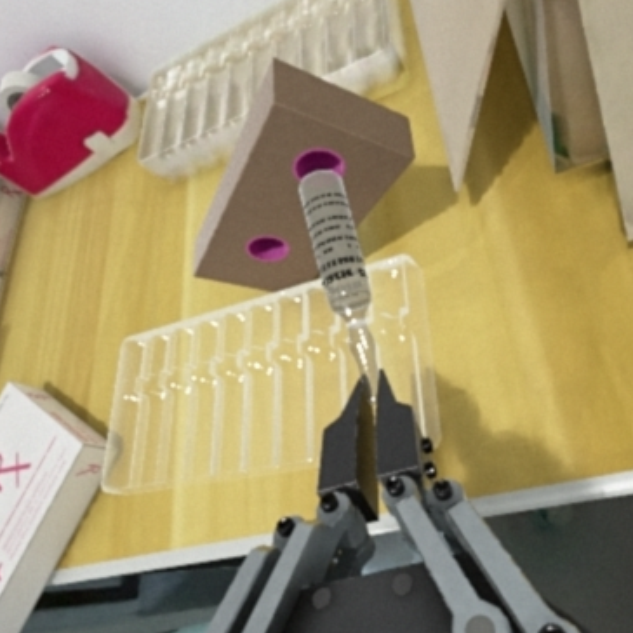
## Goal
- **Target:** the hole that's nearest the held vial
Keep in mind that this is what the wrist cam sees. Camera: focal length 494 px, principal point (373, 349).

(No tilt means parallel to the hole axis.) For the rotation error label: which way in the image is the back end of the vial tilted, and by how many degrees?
Right, 10°

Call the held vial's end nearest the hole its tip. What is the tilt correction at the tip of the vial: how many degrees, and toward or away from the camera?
13° away from the camera

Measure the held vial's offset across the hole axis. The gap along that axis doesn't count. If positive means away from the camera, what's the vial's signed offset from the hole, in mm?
+2.8 mm
